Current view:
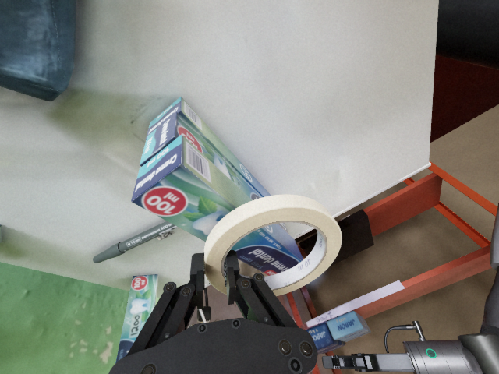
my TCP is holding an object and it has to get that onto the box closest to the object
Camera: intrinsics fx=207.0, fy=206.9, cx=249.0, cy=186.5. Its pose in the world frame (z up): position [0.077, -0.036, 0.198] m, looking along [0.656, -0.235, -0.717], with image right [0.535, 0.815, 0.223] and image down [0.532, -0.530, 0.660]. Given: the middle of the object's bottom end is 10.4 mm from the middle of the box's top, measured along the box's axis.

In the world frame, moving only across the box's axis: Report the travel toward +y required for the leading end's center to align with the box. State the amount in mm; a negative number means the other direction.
-18

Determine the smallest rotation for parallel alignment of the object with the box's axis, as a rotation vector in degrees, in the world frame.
[3, 8, 0]

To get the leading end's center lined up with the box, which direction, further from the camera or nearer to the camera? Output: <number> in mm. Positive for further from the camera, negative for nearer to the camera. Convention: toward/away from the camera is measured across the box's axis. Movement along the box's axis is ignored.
0

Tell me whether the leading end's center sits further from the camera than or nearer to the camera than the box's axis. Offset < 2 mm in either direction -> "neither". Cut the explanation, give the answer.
neither

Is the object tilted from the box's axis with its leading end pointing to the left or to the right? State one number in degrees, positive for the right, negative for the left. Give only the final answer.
0.7

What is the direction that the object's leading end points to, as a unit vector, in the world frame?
[0.14, -0.05, -0.99]

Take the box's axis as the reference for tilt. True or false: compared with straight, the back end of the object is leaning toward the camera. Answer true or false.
true

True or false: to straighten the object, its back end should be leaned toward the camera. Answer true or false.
false

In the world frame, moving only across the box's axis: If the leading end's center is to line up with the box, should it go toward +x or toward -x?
-x

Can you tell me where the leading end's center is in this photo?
(271, 247)

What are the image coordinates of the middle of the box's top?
(245, 243)

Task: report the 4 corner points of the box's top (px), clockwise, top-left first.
(128, 202), (181, 163), (306, 264), (275, 279)

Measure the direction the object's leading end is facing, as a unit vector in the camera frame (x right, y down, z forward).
[-0.18, -0.55, 0.81]

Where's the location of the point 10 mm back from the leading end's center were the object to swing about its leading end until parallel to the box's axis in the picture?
(275, 258)

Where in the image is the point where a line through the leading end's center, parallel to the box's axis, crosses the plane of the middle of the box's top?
(267, 236)

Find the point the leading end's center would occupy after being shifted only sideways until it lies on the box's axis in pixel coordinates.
(248, 254)
